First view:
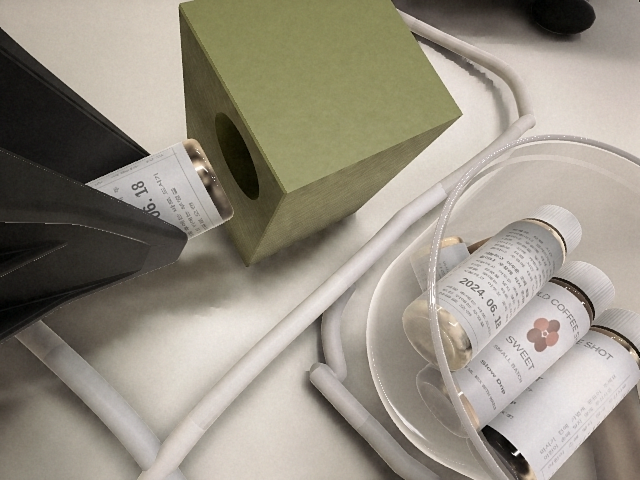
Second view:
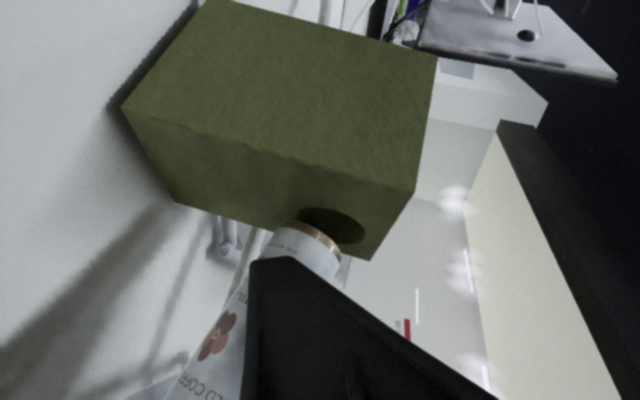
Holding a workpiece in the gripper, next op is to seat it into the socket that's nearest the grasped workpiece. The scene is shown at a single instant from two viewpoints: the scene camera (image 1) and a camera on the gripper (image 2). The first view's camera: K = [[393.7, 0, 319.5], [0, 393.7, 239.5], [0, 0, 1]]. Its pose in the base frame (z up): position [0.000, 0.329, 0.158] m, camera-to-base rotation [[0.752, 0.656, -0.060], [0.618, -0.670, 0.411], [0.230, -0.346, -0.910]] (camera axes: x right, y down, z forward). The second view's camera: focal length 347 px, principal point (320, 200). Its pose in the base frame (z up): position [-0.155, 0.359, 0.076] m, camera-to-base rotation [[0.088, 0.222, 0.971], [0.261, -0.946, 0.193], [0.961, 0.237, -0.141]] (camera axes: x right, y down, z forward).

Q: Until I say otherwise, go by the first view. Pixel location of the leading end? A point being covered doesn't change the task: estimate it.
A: (216, 177)
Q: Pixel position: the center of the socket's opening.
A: (236, 157)
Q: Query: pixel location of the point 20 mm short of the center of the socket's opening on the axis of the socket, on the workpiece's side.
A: (164, 185)
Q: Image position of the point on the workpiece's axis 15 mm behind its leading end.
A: (164, 201)
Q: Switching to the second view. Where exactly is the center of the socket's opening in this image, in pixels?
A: (329, 227)
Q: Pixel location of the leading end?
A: (311, 240)
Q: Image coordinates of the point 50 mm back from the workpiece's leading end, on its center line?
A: (222, 391)
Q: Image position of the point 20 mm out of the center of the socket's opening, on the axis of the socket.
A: (313, 282)
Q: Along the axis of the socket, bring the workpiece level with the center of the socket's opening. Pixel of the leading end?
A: (317, 224)
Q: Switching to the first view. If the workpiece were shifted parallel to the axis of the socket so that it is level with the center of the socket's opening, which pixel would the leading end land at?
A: (237, 168)
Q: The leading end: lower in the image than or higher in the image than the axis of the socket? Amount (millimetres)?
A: Lower, 2.7 mm
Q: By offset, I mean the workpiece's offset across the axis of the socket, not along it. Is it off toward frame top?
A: No
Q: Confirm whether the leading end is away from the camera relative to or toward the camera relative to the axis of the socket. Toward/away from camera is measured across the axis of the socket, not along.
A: Away
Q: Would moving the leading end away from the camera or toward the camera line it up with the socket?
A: Toward
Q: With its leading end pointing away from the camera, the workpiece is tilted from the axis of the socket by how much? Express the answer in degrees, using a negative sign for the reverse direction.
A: -11
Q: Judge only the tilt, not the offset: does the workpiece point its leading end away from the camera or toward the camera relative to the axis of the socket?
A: Toward
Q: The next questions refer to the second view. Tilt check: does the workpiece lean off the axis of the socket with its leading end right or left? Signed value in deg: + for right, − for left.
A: +12
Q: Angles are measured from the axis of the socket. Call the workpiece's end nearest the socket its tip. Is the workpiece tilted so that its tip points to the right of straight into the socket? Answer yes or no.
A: yes
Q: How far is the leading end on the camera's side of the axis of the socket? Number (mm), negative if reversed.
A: -1.3
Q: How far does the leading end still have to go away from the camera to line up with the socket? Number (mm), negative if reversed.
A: -1.3
